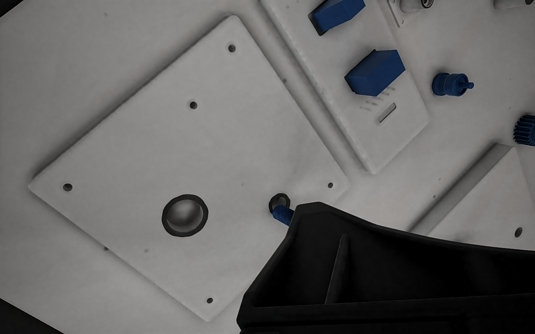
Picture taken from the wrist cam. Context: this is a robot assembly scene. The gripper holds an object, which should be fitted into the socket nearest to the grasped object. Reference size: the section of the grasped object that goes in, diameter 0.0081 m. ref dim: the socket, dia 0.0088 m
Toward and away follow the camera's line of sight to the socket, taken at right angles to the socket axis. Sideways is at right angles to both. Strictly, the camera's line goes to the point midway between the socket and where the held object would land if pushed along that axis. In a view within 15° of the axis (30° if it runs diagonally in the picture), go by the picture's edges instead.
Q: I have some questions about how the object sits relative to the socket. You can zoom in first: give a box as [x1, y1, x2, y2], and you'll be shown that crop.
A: [230, 160, 330, 260]
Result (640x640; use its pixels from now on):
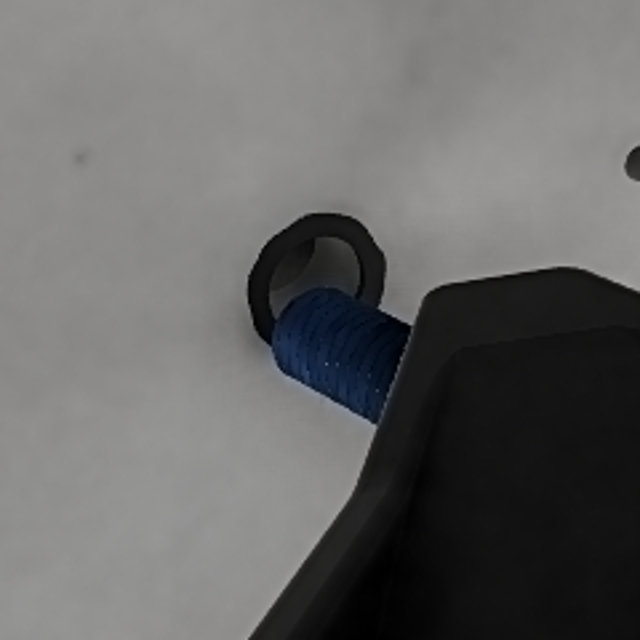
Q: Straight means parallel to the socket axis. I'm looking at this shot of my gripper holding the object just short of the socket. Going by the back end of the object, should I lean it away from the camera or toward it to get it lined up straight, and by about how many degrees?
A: Toward the camera, 7°
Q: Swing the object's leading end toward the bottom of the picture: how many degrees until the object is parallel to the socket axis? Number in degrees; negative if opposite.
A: -10
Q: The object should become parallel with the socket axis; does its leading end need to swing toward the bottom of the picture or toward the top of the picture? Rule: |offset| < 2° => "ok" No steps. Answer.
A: Up
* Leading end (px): (310,331)
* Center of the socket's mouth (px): (317,286)
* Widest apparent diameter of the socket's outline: 106 px
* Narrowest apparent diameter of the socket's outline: 88 px
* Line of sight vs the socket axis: 33°
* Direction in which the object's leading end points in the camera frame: [-0.57, -0.19, 0.80]
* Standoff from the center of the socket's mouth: 3.5 mm
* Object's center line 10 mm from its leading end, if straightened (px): (363,380)
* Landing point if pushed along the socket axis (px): (293,315)
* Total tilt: 12°
